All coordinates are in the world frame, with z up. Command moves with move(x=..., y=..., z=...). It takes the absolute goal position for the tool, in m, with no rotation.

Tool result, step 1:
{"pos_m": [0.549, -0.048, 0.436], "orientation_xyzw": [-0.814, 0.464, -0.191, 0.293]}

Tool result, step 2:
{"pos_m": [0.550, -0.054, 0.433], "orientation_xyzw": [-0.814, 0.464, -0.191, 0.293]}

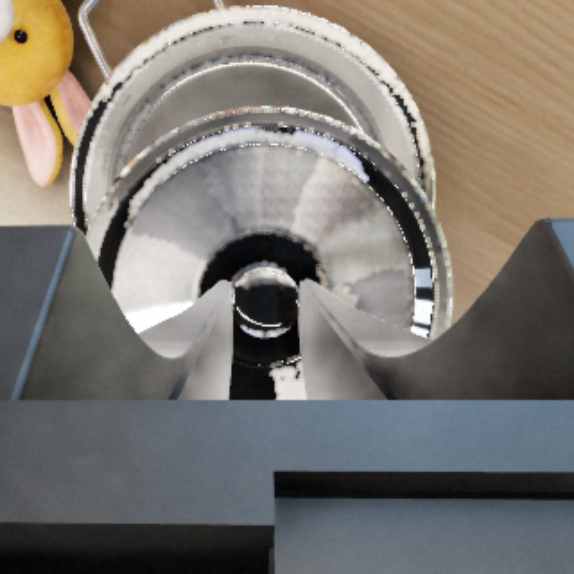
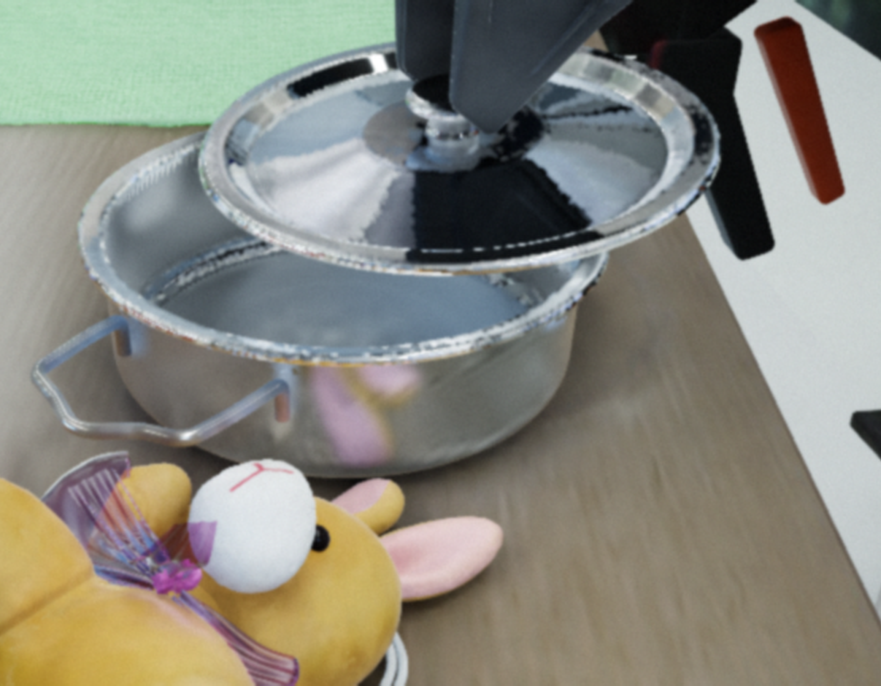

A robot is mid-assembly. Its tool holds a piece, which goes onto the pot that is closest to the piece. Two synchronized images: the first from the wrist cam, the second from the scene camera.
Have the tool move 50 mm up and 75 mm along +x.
move(x=0.625, y=-0.054, z=0.483)
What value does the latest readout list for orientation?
[-0.814, 0.464, -0.191, 0.293]
